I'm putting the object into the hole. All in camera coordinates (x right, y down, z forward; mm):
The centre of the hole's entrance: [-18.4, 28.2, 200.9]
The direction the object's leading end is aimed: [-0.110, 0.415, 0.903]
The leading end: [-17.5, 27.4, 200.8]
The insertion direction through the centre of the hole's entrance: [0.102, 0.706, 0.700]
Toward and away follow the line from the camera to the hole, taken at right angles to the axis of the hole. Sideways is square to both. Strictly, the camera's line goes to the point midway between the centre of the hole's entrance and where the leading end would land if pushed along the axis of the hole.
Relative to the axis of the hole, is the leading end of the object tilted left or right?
left
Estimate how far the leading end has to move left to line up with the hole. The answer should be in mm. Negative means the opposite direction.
1
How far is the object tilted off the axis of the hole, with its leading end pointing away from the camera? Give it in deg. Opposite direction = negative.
23
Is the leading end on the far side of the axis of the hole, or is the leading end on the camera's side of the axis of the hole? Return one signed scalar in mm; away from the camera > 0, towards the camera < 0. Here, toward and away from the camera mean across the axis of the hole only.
0
